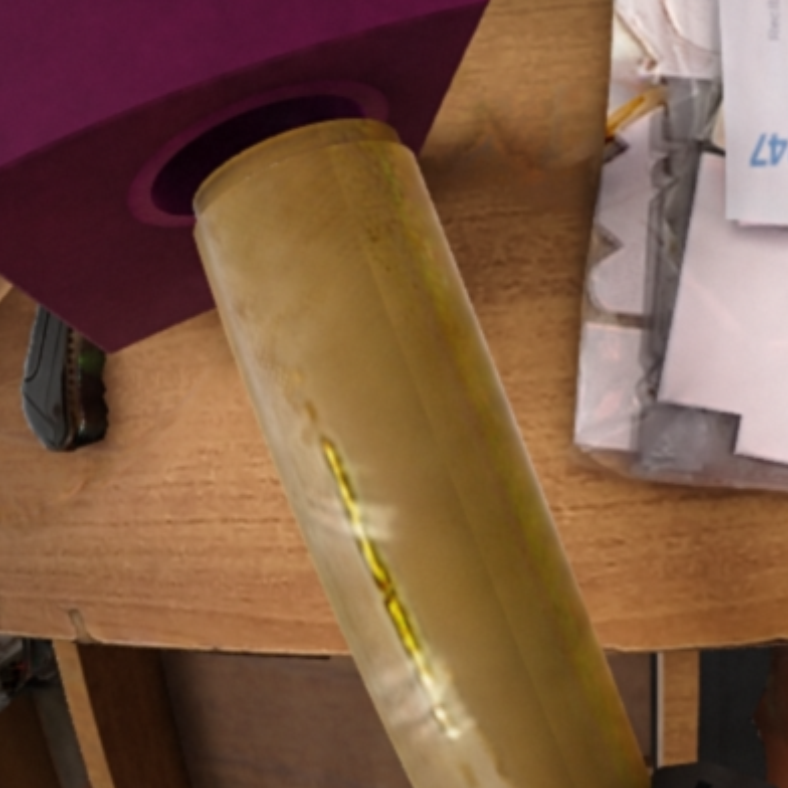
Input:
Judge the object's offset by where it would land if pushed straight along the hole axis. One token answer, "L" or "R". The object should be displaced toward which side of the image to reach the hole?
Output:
L

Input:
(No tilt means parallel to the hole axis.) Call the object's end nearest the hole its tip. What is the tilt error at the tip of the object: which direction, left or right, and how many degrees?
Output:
Right, 3°

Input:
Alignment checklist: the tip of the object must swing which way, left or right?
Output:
left

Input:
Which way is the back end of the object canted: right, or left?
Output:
It's canted left.

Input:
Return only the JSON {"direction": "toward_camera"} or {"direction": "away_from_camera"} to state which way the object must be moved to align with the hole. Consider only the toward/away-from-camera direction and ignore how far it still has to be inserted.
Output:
{"direction": "away_from_camera"}

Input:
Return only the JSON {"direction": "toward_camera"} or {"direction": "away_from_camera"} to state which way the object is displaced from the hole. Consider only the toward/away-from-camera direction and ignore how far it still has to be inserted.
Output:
{"direction": "toward_camera"}
